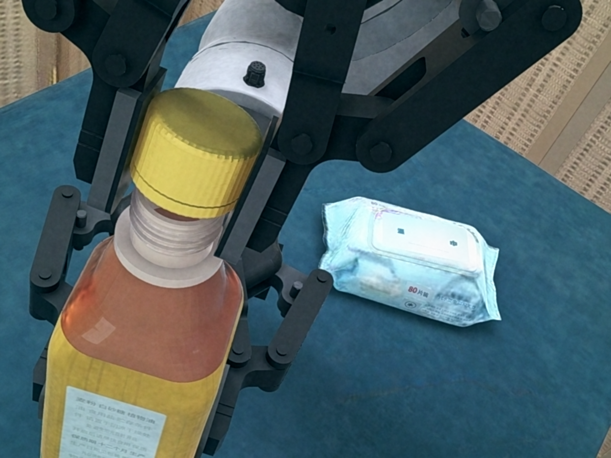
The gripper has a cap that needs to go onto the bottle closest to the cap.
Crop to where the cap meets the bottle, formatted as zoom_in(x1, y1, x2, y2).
zoom_in(80, 120, 260, 300)
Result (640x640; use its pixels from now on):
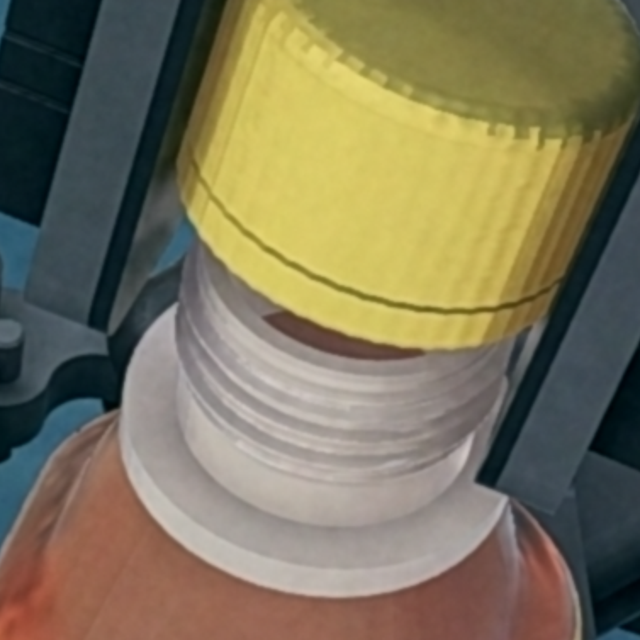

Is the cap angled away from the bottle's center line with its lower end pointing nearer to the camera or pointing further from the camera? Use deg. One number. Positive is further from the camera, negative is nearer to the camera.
-8

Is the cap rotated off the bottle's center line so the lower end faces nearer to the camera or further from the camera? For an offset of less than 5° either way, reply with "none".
nearer

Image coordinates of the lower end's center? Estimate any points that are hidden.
(373, 218)

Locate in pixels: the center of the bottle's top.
(361, 258)

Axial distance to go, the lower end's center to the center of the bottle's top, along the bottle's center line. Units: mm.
6.4 mm

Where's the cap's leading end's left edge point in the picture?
(176, 154)

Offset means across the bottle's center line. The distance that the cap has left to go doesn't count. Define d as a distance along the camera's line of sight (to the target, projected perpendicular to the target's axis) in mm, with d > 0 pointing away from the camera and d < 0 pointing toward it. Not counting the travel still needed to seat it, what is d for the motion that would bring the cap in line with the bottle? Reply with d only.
1.8

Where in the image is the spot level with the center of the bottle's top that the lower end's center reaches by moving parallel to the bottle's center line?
(361, 275)

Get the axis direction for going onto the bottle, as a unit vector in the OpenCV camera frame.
[-0.27, 0.65, 0.71]

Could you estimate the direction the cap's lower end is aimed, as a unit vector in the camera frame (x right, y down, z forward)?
[-0.38, 0.72, 0.58]

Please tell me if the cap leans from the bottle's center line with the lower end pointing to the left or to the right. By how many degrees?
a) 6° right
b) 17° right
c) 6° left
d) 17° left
c

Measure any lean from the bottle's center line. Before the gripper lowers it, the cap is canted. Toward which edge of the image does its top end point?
Right

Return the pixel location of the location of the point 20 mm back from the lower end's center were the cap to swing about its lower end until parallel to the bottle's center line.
(417, 23)
